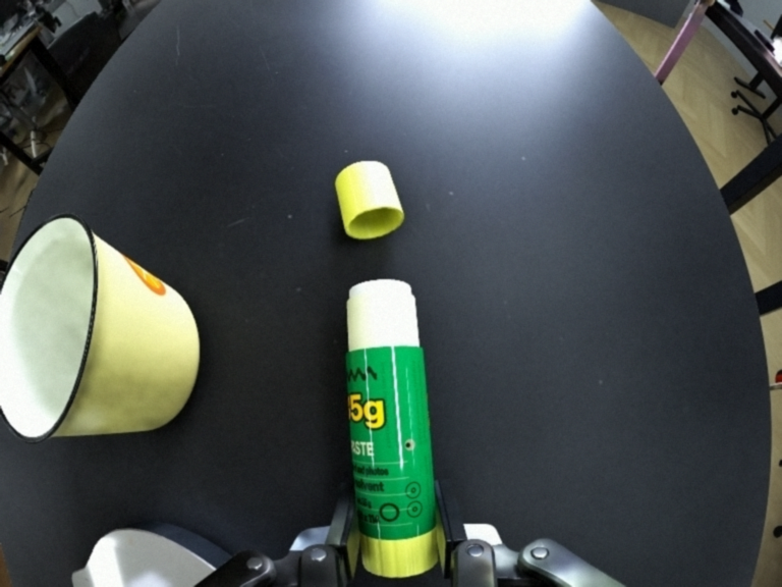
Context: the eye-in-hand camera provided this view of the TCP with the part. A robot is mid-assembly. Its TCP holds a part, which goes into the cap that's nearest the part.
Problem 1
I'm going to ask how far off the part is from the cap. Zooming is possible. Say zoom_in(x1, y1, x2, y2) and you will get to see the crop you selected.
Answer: zoom_in(150, 30, 630, 510)
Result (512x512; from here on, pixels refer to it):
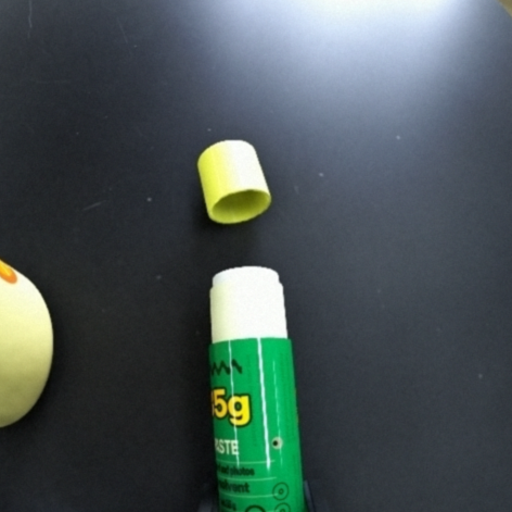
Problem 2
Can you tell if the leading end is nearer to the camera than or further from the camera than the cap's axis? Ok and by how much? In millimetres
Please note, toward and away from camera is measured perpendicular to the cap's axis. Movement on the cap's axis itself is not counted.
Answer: 19.4 mm nearer
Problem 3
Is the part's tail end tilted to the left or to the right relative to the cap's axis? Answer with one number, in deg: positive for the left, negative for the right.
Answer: 10.3
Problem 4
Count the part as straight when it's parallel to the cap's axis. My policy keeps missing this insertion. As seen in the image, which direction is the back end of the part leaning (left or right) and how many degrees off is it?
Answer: Left, 10.3 degrees
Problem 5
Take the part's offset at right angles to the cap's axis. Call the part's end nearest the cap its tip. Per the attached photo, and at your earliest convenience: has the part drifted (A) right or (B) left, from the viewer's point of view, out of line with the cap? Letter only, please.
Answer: B
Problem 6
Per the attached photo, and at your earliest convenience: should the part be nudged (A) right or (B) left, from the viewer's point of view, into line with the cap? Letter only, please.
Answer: A
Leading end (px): (245, 277)
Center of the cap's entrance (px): (239, 207)
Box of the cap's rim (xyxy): [211, 190, 267, 222]
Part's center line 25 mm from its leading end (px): (250, 343)
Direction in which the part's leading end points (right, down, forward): [-0.07, -0.95, 0.29]
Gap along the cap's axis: 40.3 mm
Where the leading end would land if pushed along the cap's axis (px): (222, 189)
